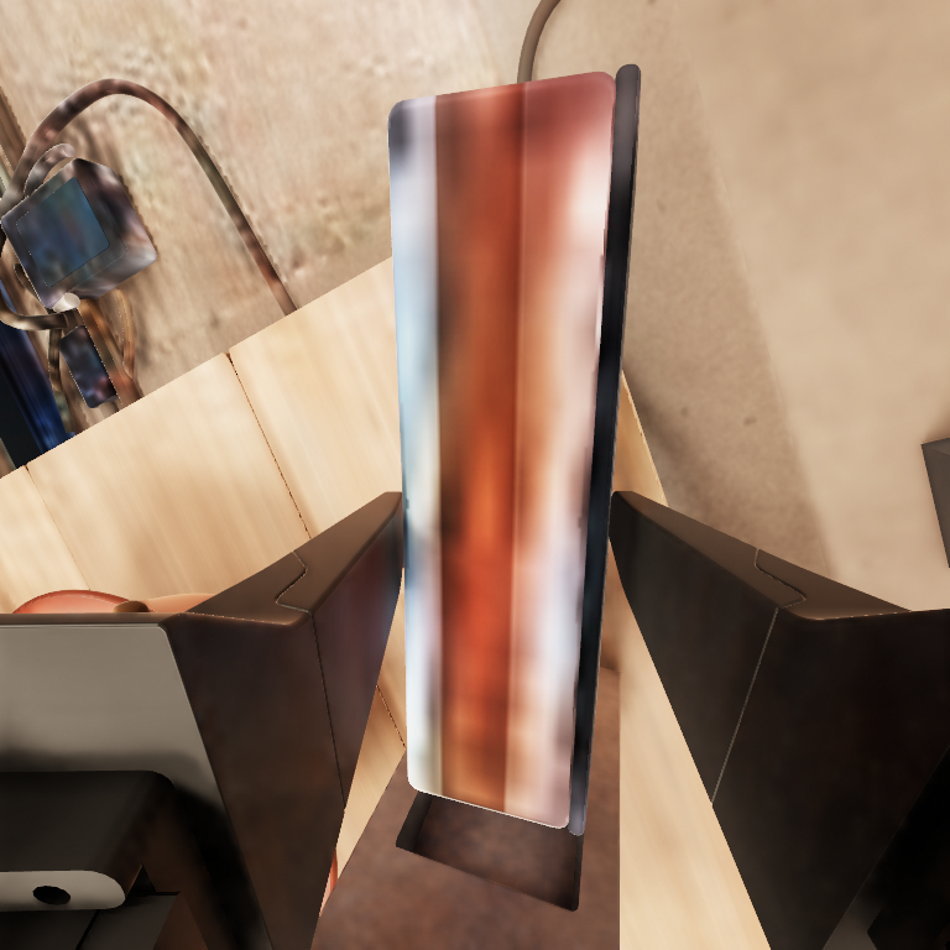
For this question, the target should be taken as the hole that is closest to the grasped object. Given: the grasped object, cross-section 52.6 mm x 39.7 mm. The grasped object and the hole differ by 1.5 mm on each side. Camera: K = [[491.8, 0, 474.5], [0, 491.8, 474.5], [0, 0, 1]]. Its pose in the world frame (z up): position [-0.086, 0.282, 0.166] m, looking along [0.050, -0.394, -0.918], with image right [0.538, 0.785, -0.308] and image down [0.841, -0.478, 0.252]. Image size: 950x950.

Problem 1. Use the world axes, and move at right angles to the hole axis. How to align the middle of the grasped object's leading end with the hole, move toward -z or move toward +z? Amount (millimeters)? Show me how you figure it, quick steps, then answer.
Move to the right ≈ -0.8 mm, along [0.63, 0.76, -0.13]
Move further from the camera ≈ -0.2 mm, along [-0.08, -0.10, -0.99]
z: -0.8 × -0.13 + -0.2 × -0.99 = 0.3 mm
=> +z, 0.3 mm

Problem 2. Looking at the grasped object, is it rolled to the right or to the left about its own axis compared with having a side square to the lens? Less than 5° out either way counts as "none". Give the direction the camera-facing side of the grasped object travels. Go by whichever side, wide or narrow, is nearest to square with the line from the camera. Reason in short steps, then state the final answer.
Across its leading end, its midline runs from (447, 713) to (592, 746)
Square to the camera, that would run from (444, 723) to (592, 735)
So it's rolled about 11° to the left
=> left

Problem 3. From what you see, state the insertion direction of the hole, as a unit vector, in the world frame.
[0.77, -0.64, 0.00]

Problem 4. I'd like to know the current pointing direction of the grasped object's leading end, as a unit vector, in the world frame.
[0.83, -0.56, 0.03]

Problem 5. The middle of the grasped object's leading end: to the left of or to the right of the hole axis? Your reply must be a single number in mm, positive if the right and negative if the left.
0.8

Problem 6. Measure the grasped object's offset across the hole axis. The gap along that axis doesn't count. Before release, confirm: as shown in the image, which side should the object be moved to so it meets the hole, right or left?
Left

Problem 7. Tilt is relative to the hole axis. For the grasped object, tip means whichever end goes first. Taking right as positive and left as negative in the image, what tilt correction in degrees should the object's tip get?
-5°

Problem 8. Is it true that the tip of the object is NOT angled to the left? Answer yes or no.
yes

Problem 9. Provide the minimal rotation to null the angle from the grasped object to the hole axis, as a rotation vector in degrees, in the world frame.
[1, 1, -5]

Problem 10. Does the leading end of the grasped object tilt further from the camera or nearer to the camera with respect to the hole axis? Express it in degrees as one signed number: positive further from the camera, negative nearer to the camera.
-2

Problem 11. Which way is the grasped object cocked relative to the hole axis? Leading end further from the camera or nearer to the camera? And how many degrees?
nearer, 2°

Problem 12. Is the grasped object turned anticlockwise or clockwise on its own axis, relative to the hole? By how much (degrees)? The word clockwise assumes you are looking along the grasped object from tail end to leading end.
clockwise, 1°

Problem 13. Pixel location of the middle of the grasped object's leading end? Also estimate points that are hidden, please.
(517, 729)

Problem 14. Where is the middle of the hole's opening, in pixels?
(508, 775)

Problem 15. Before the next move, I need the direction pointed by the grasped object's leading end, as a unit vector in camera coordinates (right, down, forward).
[-0.01, 0.97, 0.24]

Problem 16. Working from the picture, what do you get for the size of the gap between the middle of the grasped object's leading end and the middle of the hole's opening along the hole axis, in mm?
15.9 mm

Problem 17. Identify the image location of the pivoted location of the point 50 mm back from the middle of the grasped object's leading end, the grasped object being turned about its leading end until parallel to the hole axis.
(540, 560)

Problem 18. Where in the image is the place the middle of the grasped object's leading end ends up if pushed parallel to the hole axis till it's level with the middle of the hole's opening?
(510, 775)
